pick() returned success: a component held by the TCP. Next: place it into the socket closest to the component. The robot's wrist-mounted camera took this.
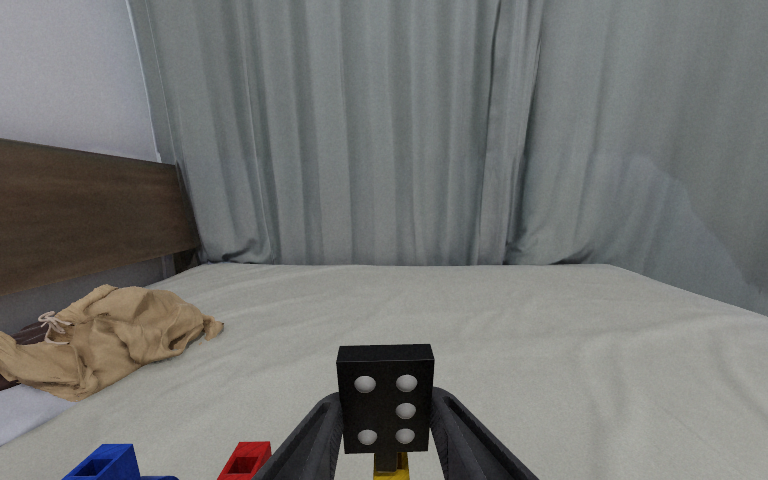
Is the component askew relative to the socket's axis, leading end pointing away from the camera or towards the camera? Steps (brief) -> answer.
If it were straight, the component would be seen about 36° from end-on
It's seen about 28° from end-on
Its rear end leans 36 - 28 = 8° towards the camera, so its leading end points away from the camera
So: away
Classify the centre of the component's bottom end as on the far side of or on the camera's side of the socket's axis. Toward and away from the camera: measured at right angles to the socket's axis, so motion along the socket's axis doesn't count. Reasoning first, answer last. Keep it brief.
Leading end at (386, 468), socket at (390, 459)
Gap along the axis ≈ 1.2 mm
Pushed straight in, it lands at (386, 470)
Its miss has a component of 11.6 px towards the camera
Scale that way ≈ 2.74 px/mm
Offset = 11.6 / 2.74 = 4.2 mm
So: camera's side
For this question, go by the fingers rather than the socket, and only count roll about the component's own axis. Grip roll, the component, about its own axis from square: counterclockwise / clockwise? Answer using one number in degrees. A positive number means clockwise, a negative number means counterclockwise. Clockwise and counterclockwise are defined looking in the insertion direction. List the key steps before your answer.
Across its leading end, its midline runs from (377, 468) to (395, 467)
Square in the fingers, that would run from (377, 468) to (395, 467)
So it's rolled about 0°
So: 0
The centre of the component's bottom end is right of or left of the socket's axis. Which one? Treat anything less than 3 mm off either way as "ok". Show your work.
Leading end at (386, 468), socket at (390, 459)
Gap along the axis ≈ 1.2 mm
Pushed straight in, it lands at (386, 470)
Its miss has a component of 4.7 px left
Scale that way ≈ 2.49 px/mm
Offset = 4.7 / 2.49 = 1.9 mm
So: ok
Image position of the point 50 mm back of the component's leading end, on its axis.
(385, 369)
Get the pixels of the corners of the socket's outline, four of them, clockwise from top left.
(378, 450), (402, 449), (403, 468), (378, 468)
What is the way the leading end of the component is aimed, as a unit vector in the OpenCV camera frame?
[0.01, 0.95, 0.32]
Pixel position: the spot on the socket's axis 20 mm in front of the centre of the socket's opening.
(390, 417)
